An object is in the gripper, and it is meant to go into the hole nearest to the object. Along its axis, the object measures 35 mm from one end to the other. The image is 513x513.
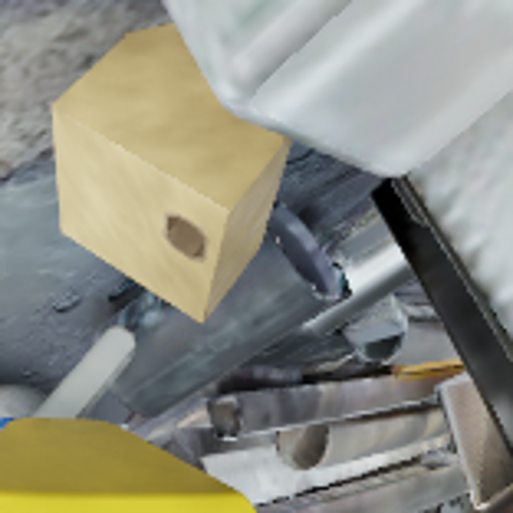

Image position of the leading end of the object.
(125, 338)
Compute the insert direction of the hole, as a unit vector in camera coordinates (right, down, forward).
[0.61, -0.62, 0.49]
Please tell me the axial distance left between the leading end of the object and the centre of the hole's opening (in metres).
0.0250
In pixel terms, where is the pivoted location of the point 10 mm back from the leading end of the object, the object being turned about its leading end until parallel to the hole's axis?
(88, 381)
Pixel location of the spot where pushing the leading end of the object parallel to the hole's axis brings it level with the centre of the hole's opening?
(207, 237)
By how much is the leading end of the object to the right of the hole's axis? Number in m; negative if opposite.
0.0032
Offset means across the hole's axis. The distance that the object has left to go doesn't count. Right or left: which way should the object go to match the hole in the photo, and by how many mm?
Left, 3.2 mm
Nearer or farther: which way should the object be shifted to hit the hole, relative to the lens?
Farther
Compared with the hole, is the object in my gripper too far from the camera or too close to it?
It's too close to the camera.
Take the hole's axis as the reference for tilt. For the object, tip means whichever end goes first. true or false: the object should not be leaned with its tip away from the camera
true
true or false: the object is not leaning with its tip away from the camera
false
